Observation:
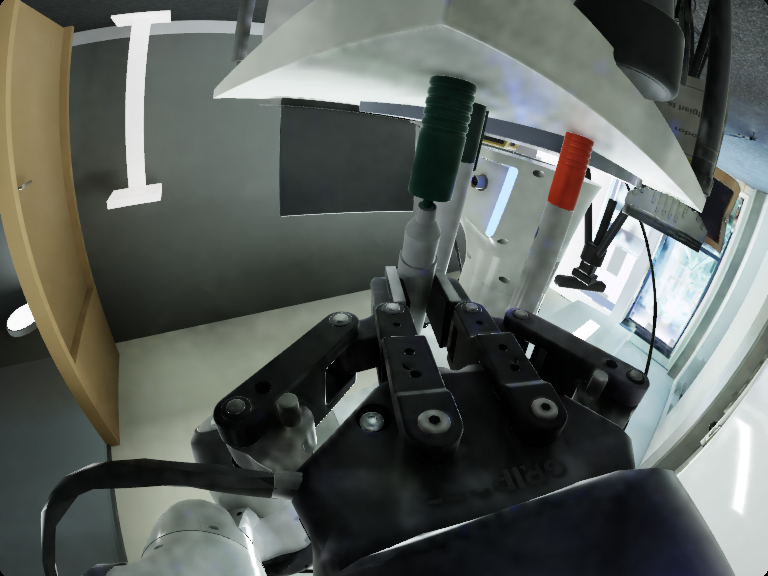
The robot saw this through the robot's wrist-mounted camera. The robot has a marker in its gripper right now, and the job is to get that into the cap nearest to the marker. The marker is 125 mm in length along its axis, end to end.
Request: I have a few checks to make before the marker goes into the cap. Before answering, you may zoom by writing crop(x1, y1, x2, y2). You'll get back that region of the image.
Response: crop(390, 180, 490, 280)
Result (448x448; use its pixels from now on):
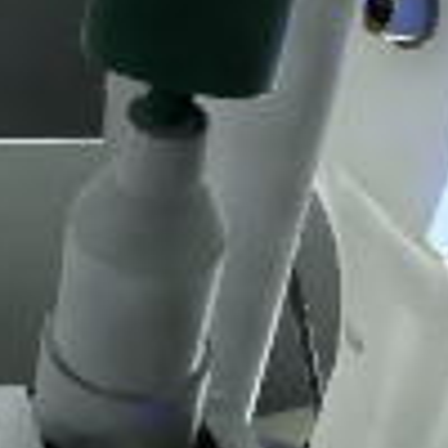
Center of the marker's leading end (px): (174, 74)
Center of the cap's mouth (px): (176, 67)
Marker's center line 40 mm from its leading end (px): (118, 411)
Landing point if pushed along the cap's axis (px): (175, 67)
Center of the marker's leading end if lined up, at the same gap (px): (175, 75)
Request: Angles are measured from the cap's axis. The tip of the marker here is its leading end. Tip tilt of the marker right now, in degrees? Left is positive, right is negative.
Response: +2°
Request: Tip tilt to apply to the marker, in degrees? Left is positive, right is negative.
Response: -2°
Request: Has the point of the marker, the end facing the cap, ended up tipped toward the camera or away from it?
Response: Toward the camera
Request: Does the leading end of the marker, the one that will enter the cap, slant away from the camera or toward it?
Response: toward
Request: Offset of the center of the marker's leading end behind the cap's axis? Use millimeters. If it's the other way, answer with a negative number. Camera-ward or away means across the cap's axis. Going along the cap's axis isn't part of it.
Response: 0.2
